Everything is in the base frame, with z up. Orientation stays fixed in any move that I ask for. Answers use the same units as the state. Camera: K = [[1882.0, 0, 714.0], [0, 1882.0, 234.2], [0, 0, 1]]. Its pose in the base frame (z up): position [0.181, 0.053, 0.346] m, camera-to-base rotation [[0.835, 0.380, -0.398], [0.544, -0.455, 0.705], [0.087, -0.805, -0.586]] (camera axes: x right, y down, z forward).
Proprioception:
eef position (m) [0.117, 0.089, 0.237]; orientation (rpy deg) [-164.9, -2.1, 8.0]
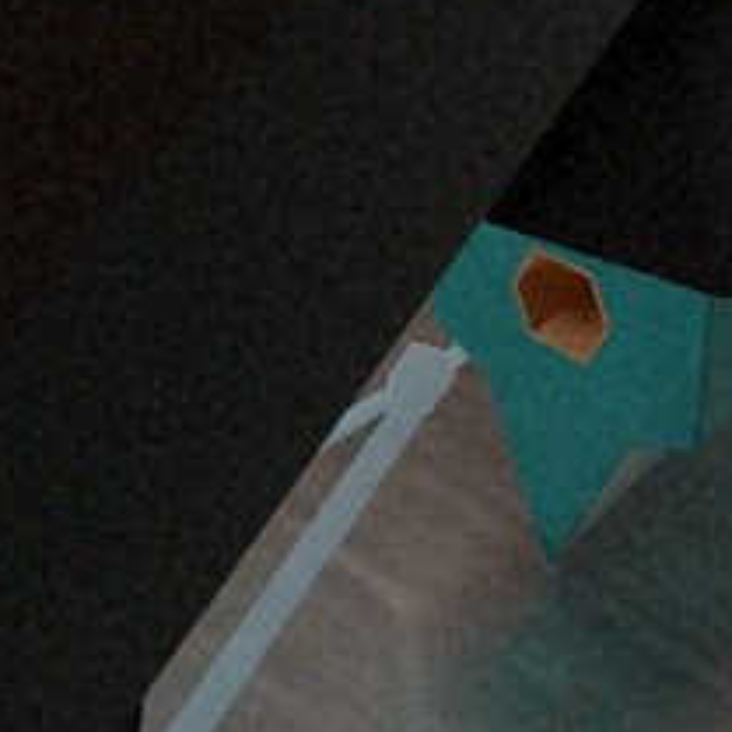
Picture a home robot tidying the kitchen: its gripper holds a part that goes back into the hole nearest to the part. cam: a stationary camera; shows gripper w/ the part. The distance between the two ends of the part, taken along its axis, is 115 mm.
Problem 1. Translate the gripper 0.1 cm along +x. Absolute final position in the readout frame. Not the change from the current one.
[0.118, 0.089, 0.237]
